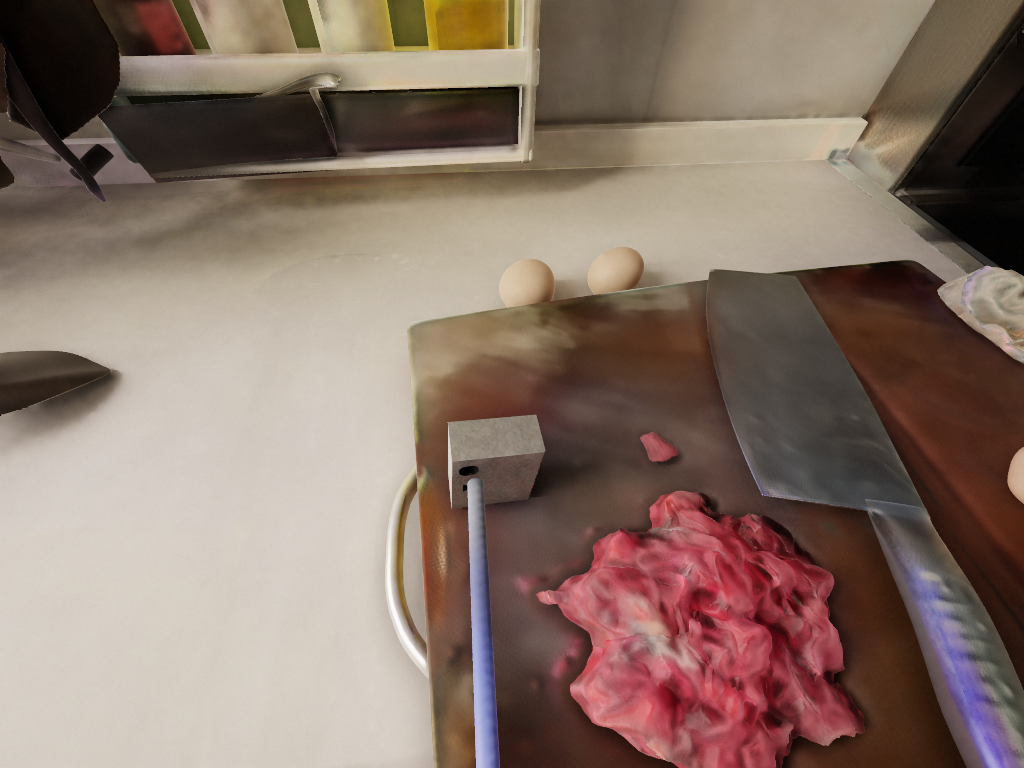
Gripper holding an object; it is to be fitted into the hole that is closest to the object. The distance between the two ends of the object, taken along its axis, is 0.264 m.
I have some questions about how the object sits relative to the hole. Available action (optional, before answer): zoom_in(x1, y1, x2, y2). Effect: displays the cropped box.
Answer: zoom_in(420, 420, 530, 530)
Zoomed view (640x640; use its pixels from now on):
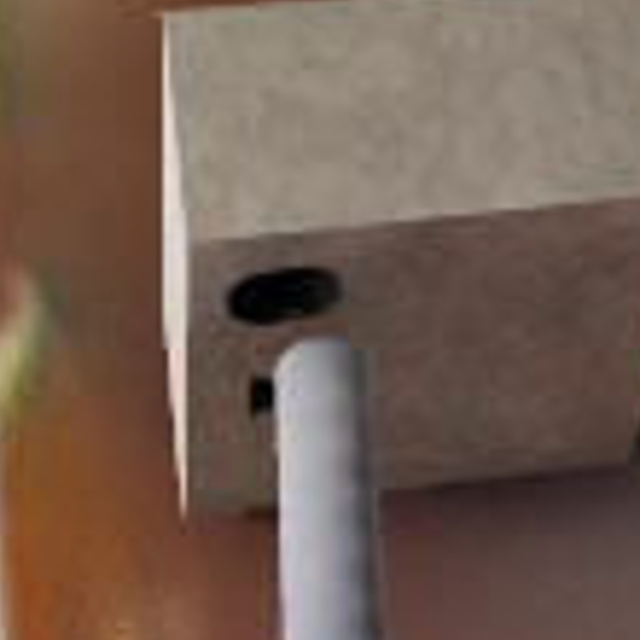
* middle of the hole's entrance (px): (283, 296)
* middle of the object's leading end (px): (322, 356)
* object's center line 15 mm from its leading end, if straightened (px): (349, 551)

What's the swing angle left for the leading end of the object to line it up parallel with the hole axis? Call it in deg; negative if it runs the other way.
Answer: 5

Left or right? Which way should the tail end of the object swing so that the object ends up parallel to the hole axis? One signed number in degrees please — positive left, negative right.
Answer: -5

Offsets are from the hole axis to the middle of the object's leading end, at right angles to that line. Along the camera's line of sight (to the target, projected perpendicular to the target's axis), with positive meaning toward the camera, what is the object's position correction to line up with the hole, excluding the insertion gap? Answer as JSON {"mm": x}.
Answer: {"mm": -1.7}

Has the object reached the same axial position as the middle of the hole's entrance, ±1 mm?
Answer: no
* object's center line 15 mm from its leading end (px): (330, 540)
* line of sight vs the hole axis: 63°
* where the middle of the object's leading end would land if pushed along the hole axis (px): (312, 281)

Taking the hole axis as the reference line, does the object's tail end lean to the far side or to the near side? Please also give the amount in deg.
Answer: 8° to the near side
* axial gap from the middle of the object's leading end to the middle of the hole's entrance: 6.3 mm
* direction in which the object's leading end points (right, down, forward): [-0.10, -0.69, 0.71]
